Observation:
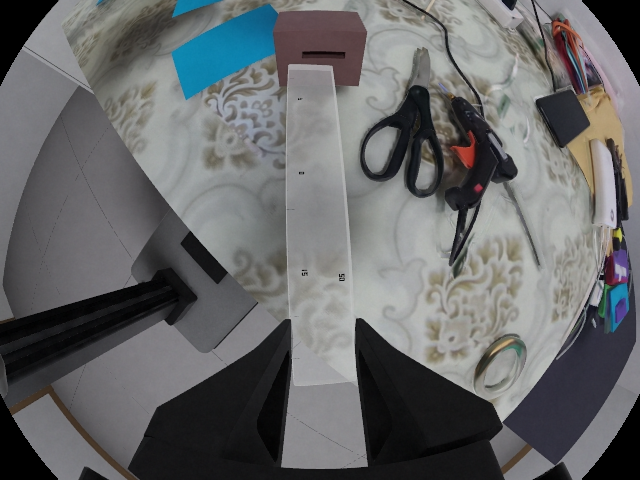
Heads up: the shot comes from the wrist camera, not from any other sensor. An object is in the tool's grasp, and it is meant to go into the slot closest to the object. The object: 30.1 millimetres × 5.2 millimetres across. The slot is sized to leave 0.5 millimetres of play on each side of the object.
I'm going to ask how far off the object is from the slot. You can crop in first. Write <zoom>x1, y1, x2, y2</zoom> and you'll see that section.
<zoom>260, 10, 460, 210</zoom>
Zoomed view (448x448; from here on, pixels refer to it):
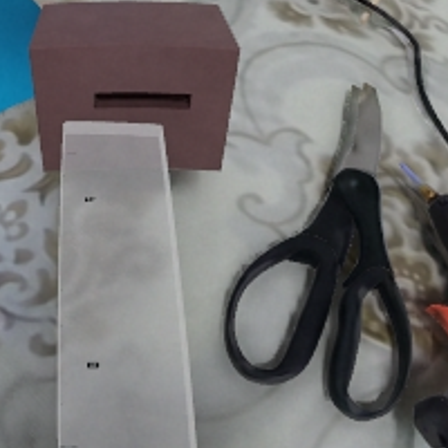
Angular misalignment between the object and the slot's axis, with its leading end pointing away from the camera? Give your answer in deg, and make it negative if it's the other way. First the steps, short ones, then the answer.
If it were straight, the object would be seen about 30° from end-on
It's seen about 39° from end-on
Its tail end leans 39 - 30 = 9° further from the camera, so its leading end points nearer to the camera
Final answer: -9
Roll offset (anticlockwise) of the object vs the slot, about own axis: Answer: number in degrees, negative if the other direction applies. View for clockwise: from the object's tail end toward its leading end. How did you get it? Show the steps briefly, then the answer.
Across its leading end, its midline runs from (63, 127) to (161, 130)
Matched to the slot, that would run from (63, 130) to (161, 127)
So it's rolled about 5° clockwise
Final answer: -5
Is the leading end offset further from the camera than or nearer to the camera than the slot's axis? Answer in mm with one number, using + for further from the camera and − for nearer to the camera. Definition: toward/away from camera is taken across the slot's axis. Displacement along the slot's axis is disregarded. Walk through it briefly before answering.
Leading end at (112, 127), slot at (142, 100)
Gap along the axis ≈ 12.2 mm
Pushed straight in, it lands at (112, 110)
Its miss has a component of 8.8 px further from the camera
Scale that way ≈ 2.51 px/mm
Offset = 8.8 / 2.51 = 3.5 mm
Final answer: +3.5
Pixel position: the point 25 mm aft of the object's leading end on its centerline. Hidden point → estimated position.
(114, 180)
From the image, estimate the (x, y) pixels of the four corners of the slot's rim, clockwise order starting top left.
(93, 93), (191, 93), (190, 109), (93, 108)
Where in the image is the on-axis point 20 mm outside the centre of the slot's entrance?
(144, 129)
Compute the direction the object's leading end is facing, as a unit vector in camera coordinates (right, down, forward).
[-0.05, -0.98, 0.18]
